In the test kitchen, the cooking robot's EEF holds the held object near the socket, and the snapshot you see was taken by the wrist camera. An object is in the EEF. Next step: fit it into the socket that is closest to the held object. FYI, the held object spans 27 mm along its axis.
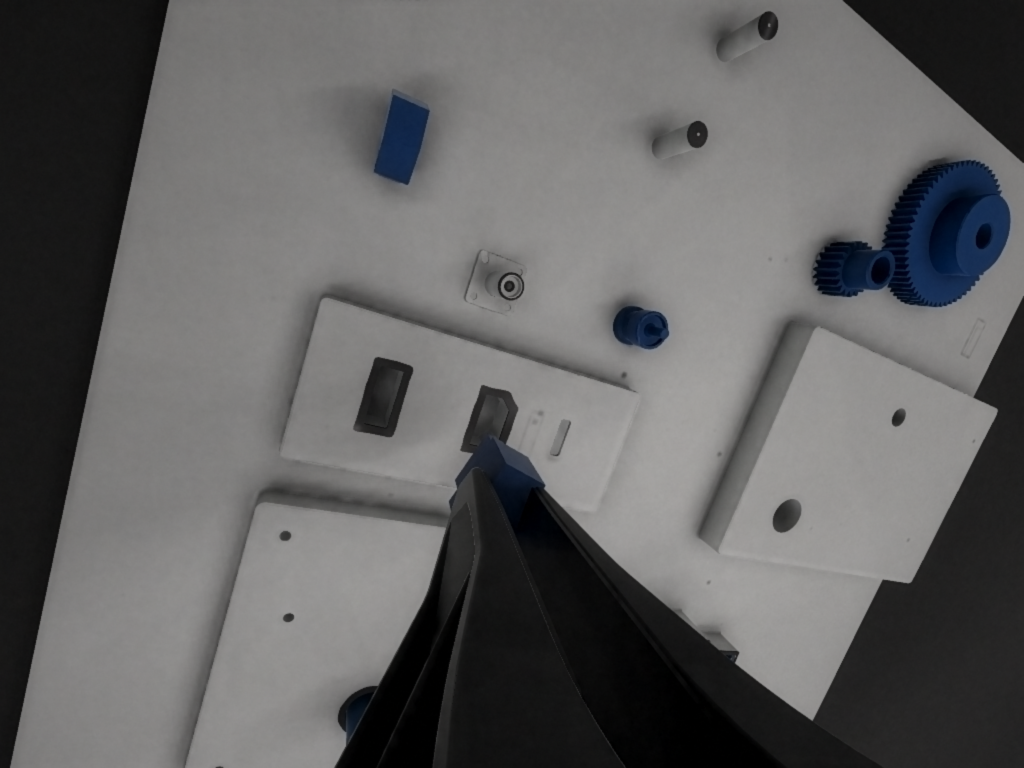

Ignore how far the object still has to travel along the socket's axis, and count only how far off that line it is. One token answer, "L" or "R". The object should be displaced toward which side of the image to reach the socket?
R
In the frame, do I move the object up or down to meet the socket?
up
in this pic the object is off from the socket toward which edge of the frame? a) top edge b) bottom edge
b
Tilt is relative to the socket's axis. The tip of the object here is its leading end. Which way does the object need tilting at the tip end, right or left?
Left
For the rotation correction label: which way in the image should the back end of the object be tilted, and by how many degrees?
Right, 5.2°
